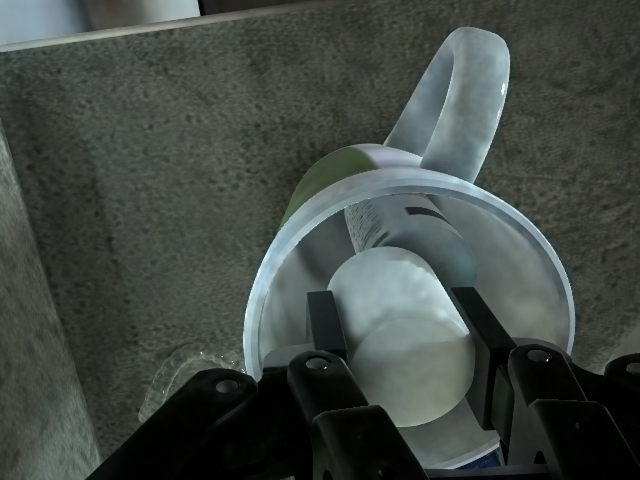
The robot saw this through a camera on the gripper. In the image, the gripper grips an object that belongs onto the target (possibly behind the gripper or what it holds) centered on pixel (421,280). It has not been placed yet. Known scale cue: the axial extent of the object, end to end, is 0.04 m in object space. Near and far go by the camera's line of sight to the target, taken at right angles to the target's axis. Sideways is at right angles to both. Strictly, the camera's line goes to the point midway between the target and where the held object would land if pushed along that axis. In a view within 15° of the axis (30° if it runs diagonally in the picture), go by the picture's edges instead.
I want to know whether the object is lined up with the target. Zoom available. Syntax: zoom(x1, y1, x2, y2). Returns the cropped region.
zoom(190, 110, 560, 480)
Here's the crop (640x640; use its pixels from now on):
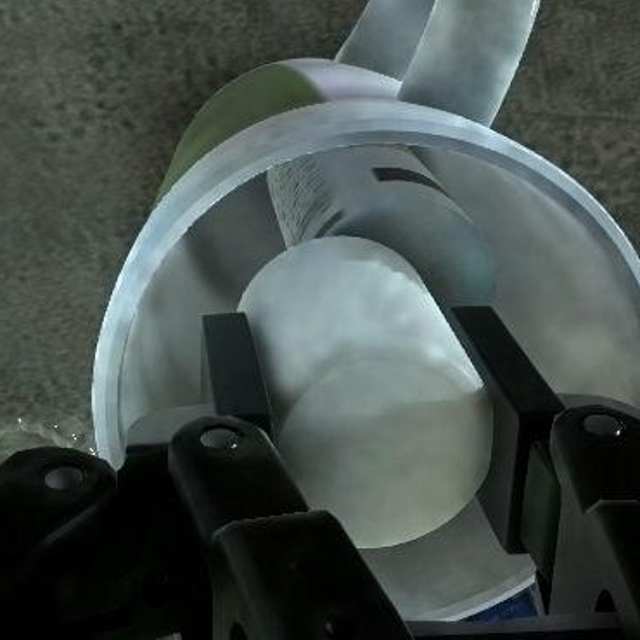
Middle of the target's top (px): [401, 295]
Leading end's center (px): [332, 328]
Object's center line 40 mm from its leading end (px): [379, 452]
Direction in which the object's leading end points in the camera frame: [-0.06, -0.33, 0.94]
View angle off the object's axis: 26.8 deg
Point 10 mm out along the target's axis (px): [412, 317]
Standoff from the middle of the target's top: 4.8 mm
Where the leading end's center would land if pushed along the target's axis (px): [328, 317]
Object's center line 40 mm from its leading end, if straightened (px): [372, 448]

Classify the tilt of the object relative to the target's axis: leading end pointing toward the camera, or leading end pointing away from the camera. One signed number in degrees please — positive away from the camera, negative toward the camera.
-1.4
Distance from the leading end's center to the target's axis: 13.3 mm
